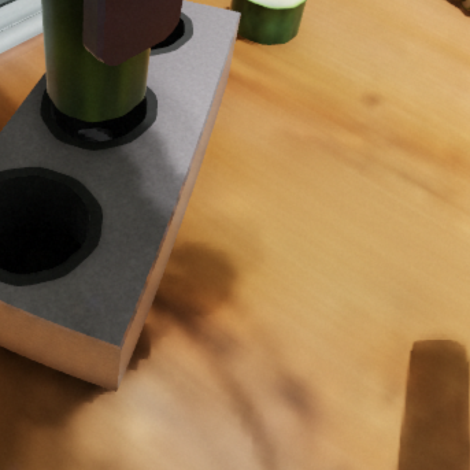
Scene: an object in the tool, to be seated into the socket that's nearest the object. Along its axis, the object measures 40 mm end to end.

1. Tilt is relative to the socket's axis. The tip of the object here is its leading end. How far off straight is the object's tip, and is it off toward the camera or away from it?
3°, away from the camera
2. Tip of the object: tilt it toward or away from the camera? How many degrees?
Toward, 3°
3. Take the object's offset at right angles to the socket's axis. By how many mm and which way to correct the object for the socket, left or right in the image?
0.6 mm right
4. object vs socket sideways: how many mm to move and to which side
0.6 mm, right
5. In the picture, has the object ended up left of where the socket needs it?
Yes
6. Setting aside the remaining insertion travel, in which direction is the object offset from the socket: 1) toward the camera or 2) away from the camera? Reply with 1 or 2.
1
